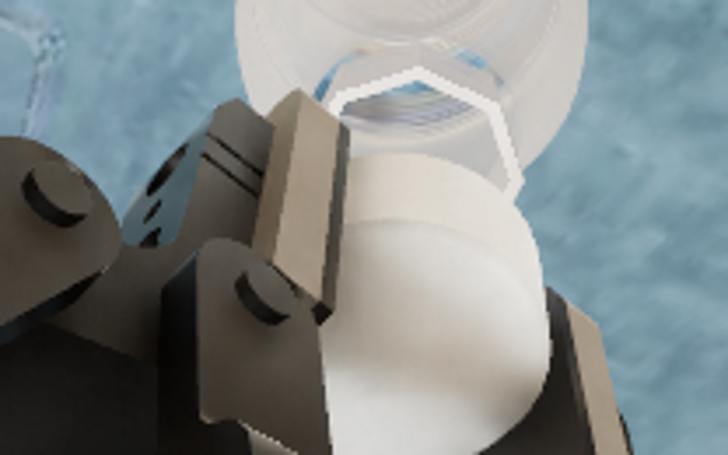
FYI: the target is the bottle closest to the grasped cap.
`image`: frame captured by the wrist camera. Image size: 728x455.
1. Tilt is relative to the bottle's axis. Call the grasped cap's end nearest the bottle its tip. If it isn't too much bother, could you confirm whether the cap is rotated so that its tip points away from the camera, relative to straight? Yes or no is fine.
No

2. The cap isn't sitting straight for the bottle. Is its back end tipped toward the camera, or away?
Away

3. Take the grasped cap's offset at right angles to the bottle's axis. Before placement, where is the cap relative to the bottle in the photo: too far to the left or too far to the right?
It's too far to the left.

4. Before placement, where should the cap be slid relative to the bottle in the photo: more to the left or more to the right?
It should be slid more to the right.

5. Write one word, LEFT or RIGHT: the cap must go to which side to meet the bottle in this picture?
RIGHT

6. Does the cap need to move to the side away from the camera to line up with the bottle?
No
